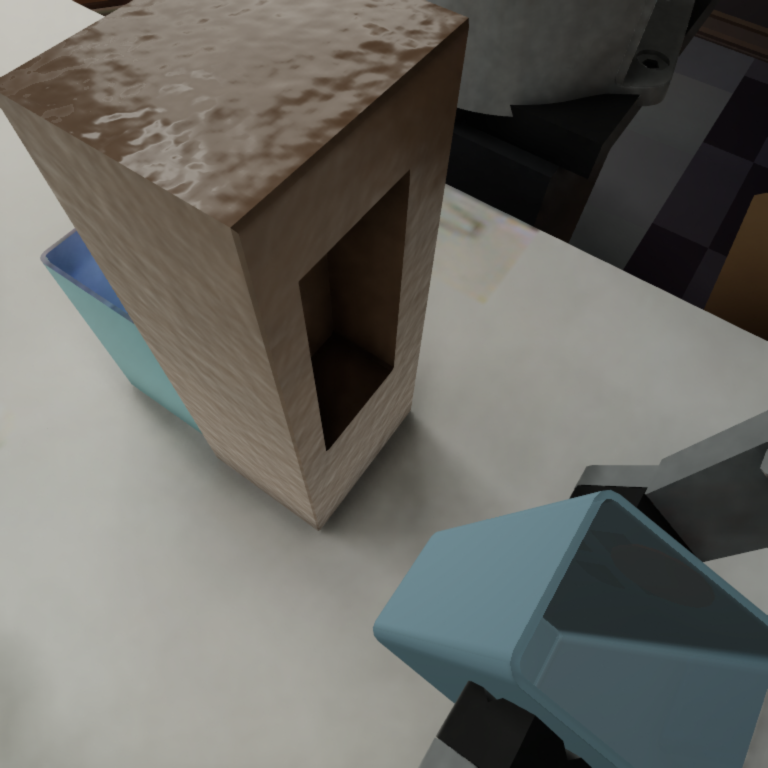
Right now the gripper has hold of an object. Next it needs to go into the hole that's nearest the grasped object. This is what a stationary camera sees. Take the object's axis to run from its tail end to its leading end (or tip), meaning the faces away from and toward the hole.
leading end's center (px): (457, 573)
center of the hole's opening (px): (360, 337)
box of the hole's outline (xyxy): [298, 168, 410, 452]
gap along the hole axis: 43 mm
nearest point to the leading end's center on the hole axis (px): (537, 444)
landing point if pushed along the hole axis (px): (279, 449)
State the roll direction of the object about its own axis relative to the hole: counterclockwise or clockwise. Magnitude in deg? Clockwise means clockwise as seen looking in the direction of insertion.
clockwise, 1 degree
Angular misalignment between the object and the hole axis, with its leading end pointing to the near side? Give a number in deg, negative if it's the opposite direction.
16
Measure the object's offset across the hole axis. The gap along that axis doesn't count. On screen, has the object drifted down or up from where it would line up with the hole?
Down
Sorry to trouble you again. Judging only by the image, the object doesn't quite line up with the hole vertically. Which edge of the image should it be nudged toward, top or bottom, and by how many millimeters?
Top, 29 mm
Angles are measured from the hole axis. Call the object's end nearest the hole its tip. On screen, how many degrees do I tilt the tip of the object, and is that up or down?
6°, down
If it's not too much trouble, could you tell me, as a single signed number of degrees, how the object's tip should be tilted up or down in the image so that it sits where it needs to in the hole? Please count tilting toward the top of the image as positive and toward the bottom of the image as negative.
-6°
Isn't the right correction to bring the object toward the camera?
No
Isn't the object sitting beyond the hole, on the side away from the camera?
No
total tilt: 17 degrees
